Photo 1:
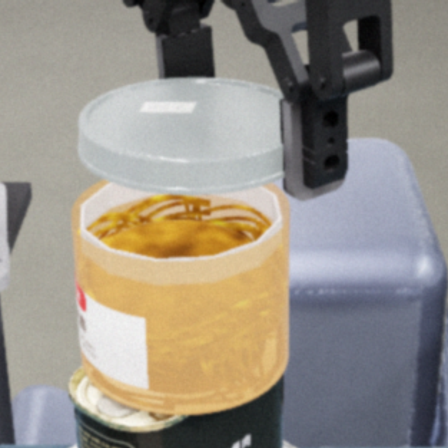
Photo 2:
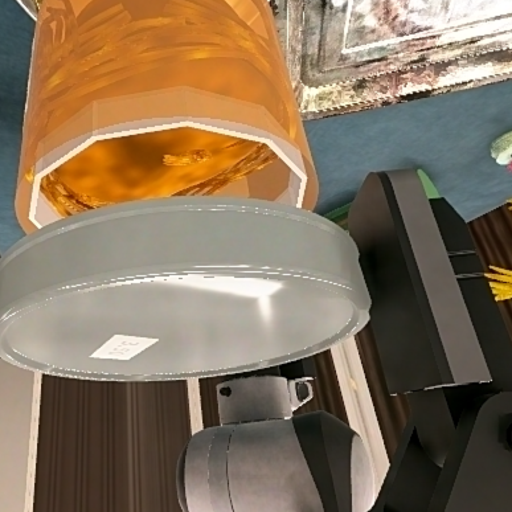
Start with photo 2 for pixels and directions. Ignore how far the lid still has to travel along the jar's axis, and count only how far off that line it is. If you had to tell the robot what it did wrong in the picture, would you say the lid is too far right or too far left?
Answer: I'd say it's too far right.

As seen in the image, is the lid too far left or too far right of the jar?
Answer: Too far right

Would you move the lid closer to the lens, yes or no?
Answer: No

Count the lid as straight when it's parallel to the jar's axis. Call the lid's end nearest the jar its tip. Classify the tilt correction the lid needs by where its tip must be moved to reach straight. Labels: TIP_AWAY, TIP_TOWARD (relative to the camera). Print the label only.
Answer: TIP_TOWARD
